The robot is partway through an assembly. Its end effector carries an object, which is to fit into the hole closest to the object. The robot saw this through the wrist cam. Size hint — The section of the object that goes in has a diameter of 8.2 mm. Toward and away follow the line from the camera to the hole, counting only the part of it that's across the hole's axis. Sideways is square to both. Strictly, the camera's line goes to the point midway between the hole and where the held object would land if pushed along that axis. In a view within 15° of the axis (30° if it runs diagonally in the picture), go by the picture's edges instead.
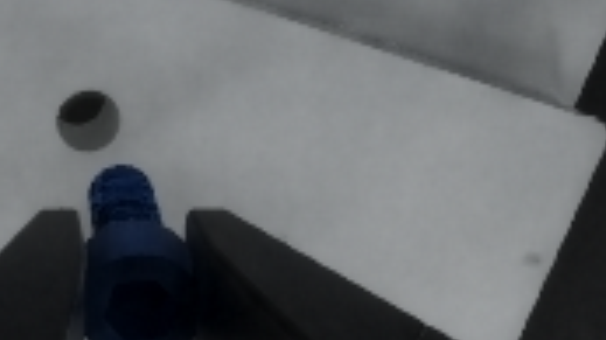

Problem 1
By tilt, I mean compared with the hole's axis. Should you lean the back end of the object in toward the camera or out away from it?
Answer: toward

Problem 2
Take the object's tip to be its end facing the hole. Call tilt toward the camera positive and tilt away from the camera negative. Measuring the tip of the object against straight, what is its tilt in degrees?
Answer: +2°

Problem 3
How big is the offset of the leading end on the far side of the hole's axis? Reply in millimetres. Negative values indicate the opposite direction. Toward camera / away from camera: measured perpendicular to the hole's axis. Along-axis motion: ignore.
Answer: 4.8

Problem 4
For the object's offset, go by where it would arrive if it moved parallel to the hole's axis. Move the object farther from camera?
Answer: No

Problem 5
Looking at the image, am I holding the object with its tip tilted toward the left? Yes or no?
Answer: No

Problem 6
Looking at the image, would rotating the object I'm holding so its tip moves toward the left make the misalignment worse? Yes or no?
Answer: No

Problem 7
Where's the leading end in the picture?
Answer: (120, 192)

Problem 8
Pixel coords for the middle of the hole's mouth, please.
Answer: (88, 121)

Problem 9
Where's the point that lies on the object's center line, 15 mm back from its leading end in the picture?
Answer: (131, 248)

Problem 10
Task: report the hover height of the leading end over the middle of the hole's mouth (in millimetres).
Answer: 17.2

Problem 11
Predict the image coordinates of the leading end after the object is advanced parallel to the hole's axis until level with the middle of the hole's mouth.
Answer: (100, 151)

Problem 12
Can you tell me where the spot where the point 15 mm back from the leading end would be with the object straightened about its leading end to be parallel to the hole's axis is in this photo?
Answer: (141, 237)
